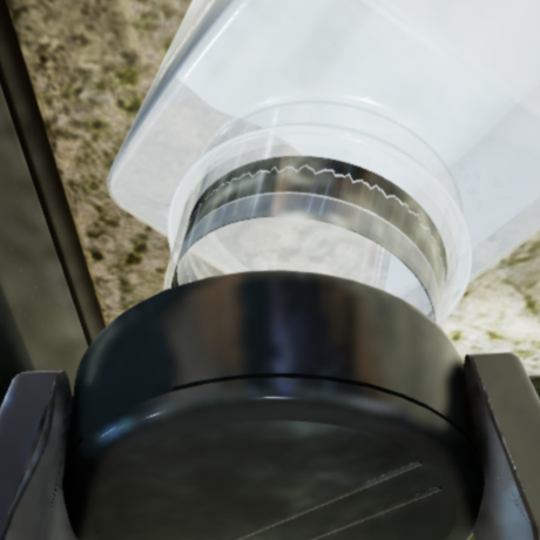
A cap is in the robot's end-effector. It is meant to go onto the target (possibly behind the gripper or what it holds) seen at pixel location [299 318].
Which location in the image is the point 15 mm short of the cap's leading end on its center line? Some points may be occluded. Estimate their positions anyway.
(271, 492)

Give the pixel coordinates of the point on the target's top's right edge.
(439, 352)

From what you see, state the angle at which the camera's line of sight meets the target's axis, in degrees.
48°

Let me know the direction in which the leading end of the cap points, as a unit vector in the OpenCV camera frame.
[0.02, -0.77, 0.64]

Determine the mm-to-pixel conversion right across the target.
5.8

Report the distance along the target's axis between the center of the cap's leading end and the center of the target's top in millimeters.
29.1 mm

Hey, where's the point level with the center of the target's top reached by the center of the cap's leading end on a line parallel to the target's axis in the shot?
(304, 260)

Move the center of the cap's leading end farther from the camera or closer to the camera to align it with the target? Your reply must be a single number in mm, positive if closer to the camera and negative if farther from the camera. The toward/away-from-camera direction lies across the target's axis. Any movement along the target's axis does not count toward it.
-13.8
